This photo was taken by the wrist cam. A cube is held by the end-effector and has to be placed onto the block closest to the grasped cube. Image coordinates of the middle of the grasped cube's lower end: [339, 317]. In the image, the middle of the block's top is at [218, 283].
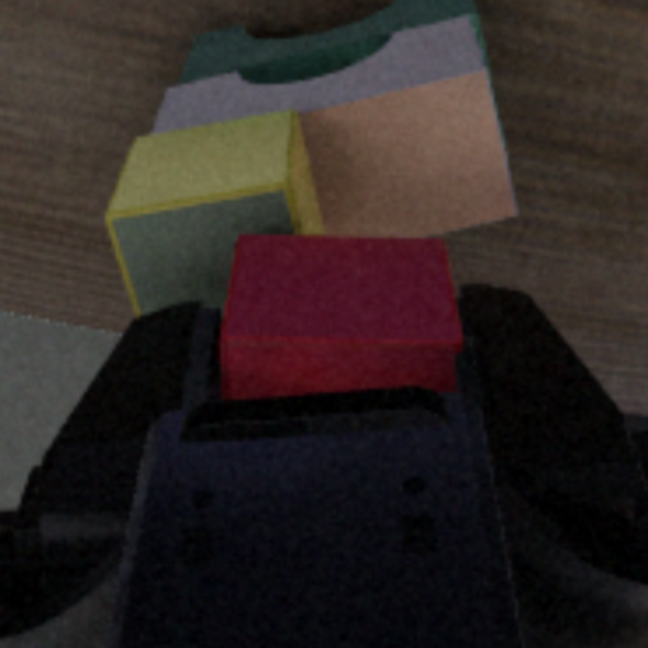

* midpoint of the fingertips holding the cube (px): [339, 357]
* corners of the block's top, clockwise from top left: [101, 215], [291, 181], [331, 347], [153, 375]
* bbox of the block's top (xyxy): [101, 181, 331, 375]
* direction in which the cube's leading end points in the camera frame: [-0.05, -0.36, 0.93]
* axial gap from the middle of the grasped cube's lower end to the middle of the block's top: 5.2 mm
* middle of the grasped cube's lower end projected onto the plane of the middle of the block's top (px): [338, 299]
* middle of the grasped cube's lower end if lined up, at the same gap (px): [215, 301]
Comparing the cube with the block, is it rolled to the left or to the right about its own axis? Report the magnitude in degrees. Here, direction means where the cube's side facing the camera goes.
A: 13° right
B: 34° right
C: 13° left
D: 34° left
A
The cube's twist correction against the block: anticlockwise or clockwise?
The twist correction is anticlockwise.
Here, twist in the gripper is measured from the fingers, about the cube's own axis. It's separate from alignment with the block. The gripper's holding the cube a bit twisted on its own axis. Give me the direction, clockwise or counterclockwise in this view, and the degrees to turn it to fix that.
Counterclockwise, 6°
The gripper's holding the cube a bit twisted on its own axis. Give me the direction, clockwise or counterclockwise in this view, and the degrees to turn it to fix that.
Counterclockwise, 6°
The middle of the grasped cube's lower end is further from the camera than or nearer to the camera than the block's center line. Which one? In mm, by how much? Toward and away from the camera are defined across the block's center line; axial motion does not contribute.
further, 1.1 mm
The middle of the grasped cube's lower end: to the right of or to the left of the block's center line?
right
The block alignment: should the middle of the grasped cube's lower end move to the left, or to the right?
left
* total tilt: 2°
